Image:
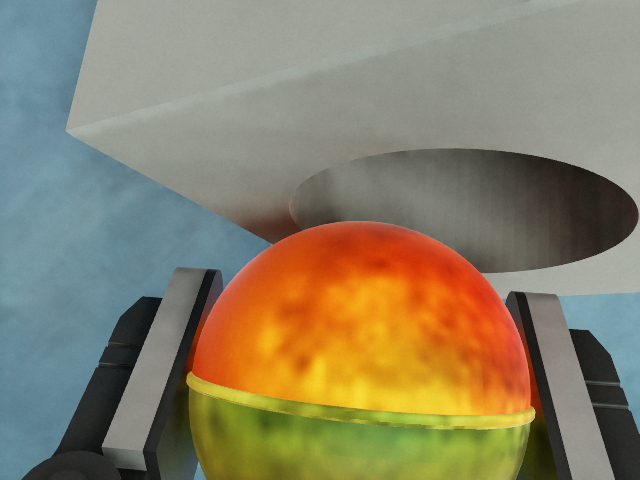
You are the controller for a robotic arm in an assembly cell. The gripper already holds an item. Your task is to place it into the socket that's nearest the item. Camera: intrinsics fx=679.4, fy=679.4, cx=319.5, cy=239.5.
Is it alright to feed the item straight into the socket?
No. Swing the item's tail end 13° to the near side, pivoting on its leading end. Shift the item 12.3 mm right and 3.7 mm to the far side. Then guide it straight in.
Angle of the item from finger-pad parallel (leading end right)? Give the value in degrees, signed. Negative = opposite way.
1
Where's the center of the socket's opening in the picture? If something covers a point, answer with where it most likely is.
(454, 224)
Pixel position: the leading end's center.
(372, 223)
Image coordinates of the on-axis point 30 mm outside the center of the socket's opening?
(446, 426)
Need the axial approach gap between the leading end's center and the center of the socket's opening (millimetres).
1.9 mm
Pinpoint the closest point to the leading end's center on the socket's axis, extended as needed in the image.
(454, 236)
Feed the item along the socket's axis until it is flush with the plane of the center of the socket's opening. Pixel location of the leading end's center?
(373, 211)
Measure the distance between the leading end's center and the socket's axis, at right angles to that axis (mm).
12.9 mm
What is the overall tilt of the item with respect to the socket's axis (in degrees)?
13°
